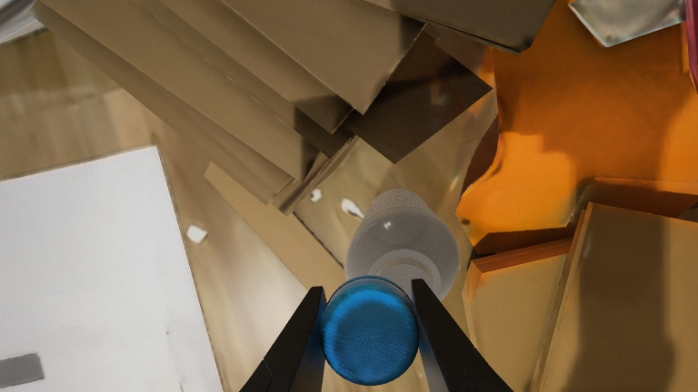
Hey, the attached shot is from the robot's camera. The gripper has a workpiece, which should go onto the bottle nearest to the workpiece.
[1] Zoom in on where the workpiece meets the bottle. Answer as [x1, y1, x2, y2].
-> [240, 152, 480, 392]
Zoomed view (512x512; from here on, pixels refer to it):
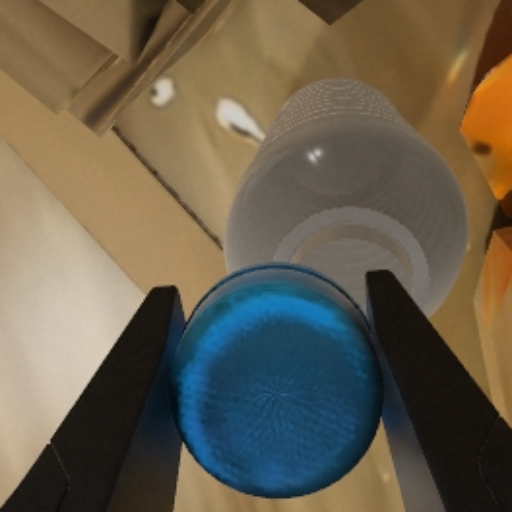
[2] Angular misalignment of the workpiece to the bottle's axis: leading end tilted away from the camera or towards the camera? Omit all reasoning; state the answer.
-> Away
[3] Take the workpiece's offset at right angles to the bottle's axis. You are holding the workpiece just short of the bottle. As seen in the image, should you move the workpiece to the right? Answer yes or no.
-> Yes
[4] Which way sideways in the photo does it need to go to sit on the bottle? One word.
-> right
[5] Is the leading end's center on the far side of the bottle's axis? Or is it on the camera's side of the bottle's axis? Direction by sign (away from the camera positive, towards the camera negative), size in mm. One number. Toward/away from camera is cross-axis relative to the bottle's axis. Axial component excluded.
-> -3.8
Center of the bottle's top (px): [349, 301]
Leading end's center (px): [278, 361]
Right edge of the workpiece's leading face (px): [377, 355]
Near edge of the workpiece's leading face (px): [269, 261]
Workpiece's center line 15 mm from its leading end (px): [276, 391]
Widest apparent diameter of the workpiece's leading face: 201 px
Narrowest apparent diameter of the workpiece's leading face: 194 px
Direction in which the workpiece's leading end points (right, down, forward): [0.07, 0.03, 1.00]
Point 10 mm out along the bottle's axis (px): [353, 322]
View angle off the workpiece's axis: 16.1 degrees
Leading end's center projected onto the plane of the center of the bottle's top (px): [280, 287]
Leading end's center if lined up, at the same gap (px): [364, 378]
